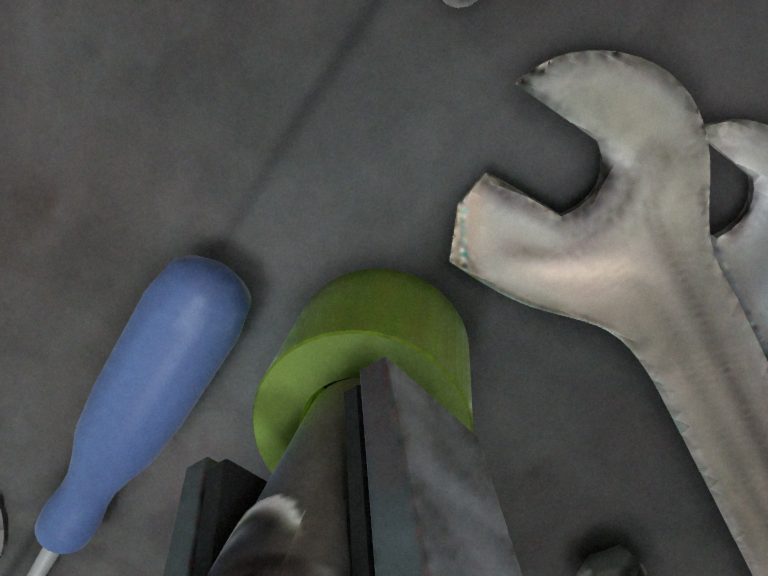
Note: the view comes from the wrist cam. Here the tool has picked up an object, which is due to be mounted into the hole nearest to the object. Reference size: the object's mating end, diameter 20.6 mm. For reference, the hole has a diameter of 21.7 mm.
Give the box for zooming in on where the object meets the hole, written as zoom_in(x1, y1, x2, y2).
zoom_in(190, 256, 510, 576)
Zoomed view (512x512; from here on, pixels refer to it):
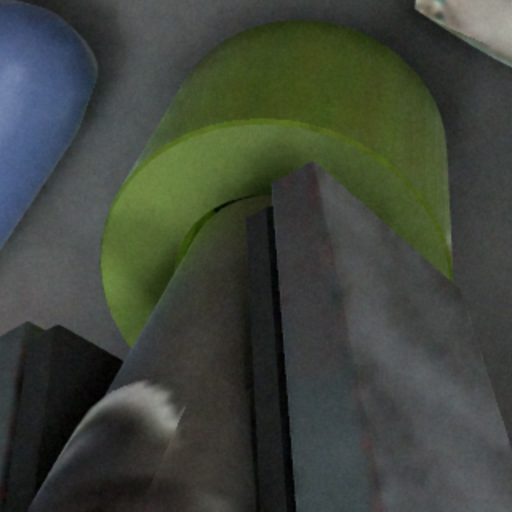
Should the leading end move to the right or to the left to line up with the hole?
left
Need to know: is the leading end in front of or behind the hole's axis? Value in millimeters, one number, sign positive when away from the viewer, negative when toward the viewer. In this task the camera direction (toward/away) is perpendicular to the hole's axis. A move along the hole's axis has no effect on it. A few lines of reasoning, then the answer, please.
Leading end at (282,284), hole at (272,284)
Gap along the axis ≈ 3.9 mm
Pushed straight in, it lands at (287,263)
Its miss has a component of 23.8 px toward the viewer
Scale that way ≈ 7.9 px/mm
Offset = 23.8 / 7.9 = 3.0 mm
Answer: -3.0
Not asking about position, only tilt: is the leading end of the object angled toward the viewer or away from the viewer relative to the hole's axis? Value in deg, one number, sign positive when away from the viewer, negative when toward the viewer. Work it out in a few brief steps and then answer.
If it were straight, the object would be seen about 35° from end-on
It's seen about 34° from end-on
Its tail end leans 35 - 34 = 1° toward the viewer, so its leading end points away from the viewer
Answer: 1
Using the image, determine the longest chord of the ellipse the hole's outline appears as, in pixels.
200 px
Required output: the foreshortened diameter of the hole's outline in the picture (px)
170 px
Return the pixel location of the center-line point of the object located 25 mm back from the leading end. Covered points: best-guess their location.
(217,454)
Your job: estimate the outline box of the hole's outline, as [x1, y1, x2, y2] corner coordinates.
[174, 195, 372, 367]
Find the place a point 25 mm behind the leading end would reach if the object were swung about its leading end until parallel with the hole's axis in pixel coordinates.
(240,464)
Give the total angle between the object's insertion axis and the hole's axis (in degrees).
5 degrees
